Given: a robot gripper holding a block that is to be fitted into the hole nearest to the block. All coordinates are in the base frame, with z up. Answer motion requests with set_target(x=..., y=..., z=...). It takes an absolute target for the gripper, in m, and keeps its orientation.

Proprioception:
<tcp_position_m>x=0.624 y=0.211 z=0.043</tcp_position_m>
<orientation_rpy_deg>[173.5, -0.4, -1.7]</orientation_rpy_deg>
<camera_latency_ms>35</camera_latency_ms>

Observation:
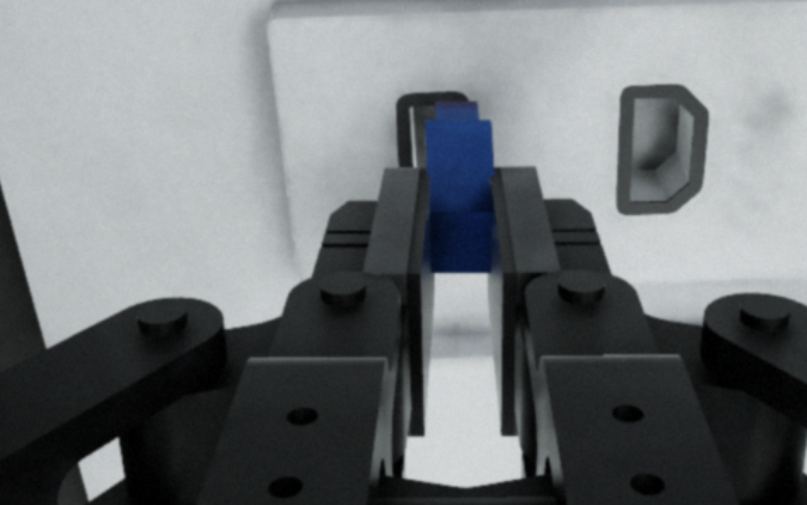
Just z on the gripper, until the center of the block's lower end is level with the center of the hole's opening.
set_target(x=0.624, y=0.211, z=0.038)

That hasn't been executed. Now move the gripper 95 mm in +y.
set_target(x=0.624, y=0.306, z=0.043)
